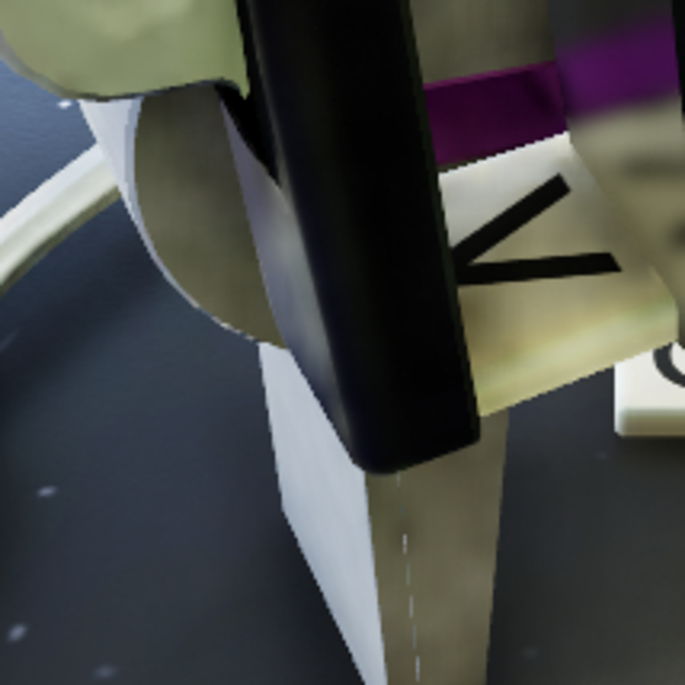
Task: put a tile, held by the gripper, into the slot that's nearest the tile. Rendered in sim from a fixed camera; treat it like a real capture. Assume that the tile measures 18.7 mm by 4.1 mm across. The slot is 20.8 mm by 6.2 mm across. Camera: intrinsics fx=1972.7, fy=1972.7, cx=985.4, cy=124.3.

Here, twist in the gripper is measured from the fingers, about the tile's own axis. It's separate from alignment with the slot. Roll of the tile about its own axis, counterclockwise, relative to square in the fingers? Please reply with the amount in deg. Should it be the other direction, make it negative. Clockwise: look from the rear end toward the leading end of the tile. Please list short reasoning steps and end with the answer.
Across its leading end, its midline runs from [329, 228] to [590, 141]
Square in the fingers, that would run from [328, 224] to [590, 145]
So it's rolled about 3° counterclockwise
Final answer: 3
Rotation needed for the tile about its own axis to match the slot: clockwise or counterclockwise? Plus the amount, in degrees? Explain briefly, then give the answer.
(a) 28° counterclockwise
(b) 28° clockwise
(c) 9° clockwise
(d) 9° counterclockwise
Across its leading end, its midline runs from [329, 228] to [590, 141]
Matched to the slot, that would run from [327, 212] to [589, 156]
So it's rolled about 9° counterclockwise
Final answer: c
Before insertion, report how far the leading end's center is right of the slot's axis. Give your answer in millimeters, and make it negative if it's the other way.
-0.7
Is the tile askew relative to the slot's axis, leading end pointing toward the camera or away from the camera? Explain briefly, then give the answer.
If it were straight, the tile would be seen about 39° from end-on
It's seen about 46° from end-on
Its rear end leans 46 - 39 = 7° away from the camera, so its leading end points toward the camera
Final answer: Toward
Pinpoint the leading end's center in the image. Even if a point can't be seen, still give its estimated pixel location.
[463, 183]
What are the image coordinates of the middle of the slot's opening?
[434, 124]
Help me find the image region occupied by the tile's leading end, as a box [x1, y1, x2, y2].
[324, 119, 591, 250]
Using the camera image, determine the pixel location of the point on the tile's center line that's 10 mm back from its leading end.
[518, 277]
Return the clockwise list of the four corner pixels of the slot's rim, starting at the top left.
[284, 114], [572, 62], [570, 133], [289, 190]
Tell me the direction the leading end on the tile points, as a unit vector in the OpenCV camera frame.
[-0.52, -0.60, 0.60]
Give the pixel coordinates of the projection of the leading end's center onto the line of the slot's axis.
[470, 175]
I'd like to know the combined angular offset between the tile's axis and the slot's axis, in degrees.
7
